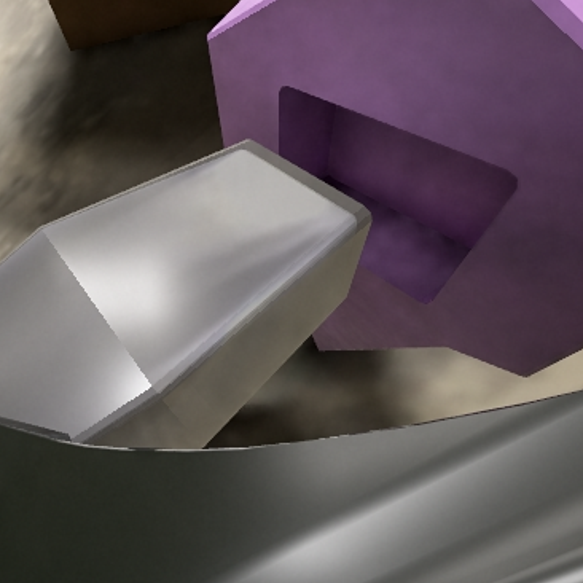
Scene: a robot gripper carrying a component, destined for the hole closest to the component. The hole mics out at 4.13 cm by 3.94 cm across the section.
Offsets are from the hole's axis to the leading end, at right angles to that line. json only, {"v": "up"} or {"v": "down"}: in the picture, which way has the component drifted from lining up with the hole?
{"v": "up"}
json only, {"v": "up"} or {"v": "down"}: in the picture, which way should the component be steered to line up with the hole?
{"v": "down"}
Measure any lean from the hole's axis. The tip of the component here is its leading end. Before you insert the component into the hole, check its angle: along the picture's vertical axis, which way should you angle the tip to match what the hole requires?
Up
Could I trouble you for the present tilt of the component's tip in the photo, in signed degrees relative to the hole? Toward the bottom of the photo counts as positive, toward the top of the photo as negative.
+4°
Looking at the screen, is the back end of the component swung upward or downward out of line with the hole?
upward
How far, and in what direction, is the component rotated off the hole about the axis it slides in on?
2 degrees counterclockwise
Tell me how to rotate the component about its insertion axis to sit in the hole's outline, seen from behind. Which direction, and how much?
Clockwise, 2 degrees
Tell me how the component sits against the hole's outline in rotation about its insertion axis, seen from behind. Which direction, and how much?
Counterclockwise, 2 degrees
